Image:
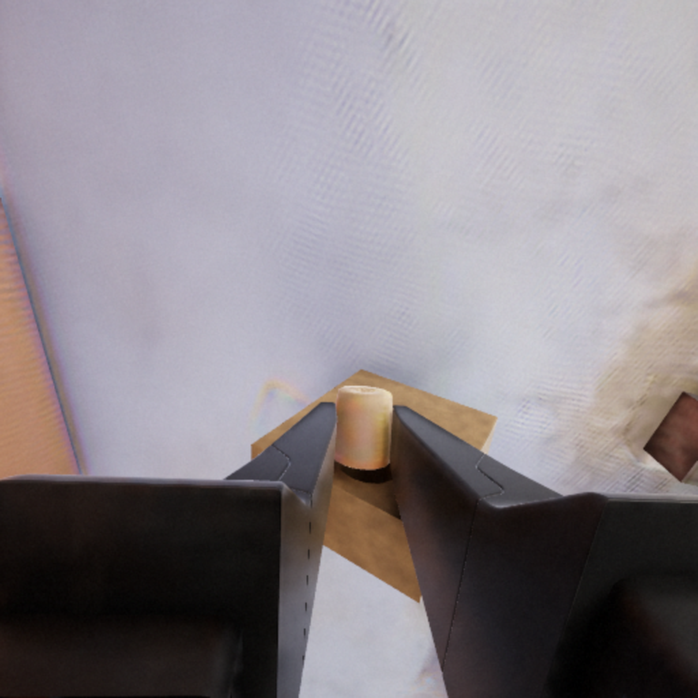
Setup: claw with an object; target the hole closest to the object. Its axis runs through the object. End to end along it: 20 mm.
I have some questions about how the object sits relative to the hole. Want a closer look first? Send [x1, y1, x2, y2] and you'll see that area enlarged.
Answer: [280, 340, 440, 500]
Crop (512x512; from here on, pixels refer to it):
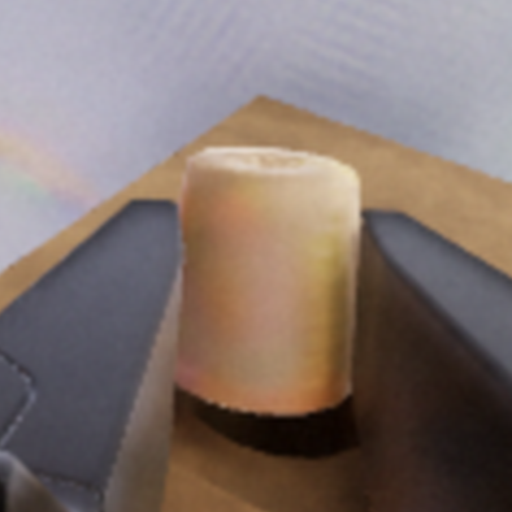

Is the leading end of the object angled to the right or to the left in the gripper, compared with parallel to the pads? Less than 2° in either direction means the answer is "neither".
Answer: neither

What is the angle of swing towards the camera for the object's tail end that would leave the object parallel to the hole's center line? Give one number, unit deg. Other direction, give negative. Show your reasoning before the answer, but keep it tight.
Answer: If it were straight, the object would be seen about 51° from end-on
It's seen about 65° from end-on
Its tail end leans 65 - 51 = 14° further from the camera, so its leading end points nearer to the camera
Answer: 14

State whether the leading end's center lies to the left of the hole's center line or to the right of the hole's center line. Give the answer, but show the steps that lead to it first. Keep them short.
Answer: Leading end at (255, 382), hole at (274, 402)
Gap along the axis ≈ 4.3 mm
Pushed straight in, it lands at (251, 422)
Its miss has a component of 20.8 px to the left
Scale that way ≈ 11.34 px/mm
Offset = 20.8 / 11.34 = 1.8 mm
Answer: Left

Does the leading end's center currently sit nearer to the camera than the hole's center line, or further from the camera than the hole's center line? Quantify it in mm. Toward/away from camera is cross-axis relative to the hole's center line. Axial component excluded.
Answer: Nearer, 2.9 mm

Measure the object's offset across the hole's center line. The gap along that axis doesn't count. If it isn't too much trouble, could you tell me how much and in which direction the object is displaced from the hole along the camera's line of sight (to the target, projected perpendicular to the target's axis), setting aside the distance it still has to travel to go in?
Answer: 2.9 mm toward the camera

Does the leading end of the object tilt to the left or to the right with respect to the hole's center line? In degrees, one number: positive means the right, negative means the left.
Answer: 3

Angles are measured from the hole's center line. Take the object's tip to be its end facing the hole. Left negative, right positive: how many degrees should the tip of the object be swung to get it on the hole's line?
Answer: -3°

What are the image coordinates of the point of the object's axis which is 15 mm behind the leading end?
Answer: (268, 215)

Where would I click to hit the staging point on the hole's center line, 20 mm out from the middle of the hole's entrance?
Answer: (299, 211)

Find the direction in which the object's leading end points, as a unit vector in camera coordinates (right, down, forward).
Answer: [-0.06, 0.98, 0.17]

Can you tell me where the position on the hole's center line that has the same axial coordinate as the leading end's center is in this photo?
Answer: (279, 363)

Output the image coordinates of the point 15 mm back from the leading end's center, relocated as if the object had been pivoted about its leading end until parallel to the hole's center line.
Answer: (273, 234)
